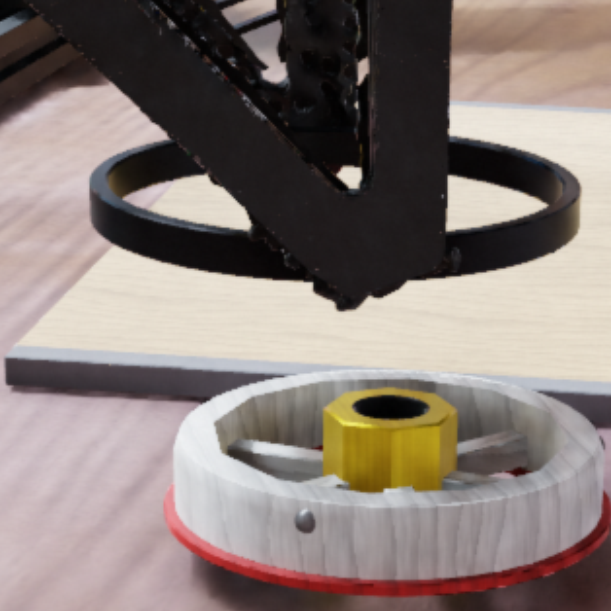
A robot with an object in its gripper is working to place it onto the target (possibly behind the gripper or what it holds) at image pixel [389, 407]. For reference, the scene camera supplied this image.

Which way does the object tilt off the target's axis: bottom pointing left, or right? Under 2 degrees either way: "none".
none
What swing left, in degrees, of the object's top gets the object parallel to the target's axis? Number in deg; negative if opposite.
0
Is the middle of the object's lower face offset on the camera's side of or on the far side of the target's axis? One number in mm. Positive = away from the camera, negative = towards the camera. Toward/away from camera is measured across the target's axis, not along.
-1.1
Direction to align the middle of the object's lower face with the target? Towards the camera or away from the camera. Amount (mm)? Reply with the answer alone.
away, 1.1 mm
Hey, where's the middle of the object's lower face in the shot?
[336, 218]
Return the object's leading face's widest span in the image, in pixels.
487 px
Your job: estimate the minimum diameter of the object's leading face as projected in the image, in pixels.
120 px
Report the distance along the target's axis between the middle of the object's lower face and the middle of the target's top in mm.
29.7 mm
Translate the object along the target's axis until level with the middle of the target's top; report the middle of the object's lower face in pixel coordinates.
[335, 408]
